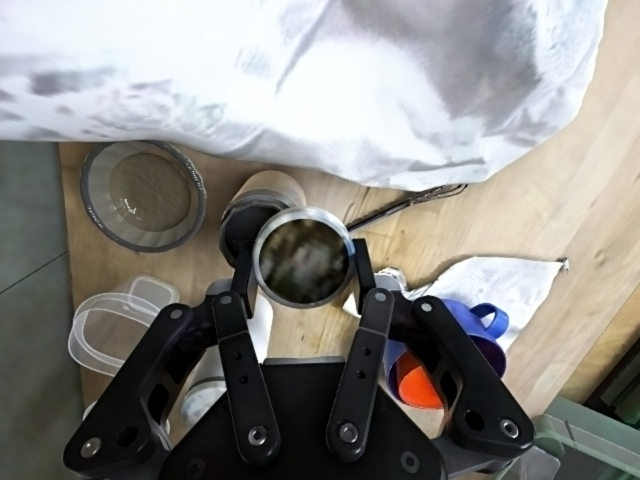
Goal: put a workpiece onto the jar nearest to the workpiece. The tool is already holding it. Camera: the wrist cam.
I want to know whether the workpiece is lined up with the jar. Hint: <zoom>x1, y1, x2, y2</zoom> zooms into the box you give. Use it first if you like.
<zoom>140, 100, 440, 400</zoom>
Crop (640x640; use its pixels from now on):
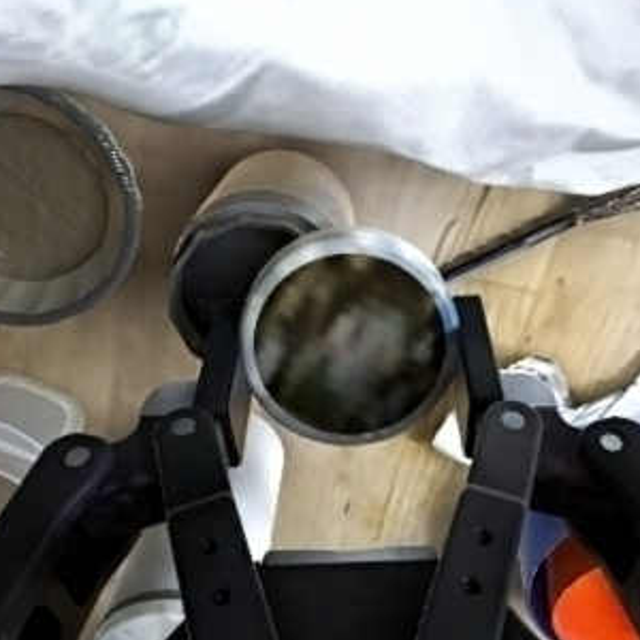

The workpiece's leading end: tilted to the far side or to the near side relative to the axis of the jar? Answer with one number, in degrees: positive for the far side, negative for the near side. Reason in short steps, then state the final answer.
If it were straight, the workpiece would be seen about 27° from end-on
It's seen about 21° from end-on
Its back end leans 27 - 21 = 6° to the near side, so its leading end points to the far side
So: 6
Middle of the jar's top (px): [257, 304]
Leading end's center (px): [350, 330]
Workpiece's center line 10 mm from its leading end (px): [351, 345]
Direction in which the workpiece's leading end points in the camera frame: [-0.07, -0.32, 0.95]
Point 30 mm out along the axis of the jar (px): [241, 358]
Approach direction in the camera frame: [-0.05, -0.41, 0.91]
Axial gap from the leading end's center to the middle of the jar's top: 15.3 mm
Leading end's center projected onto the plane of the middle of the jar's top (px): [350, 305]
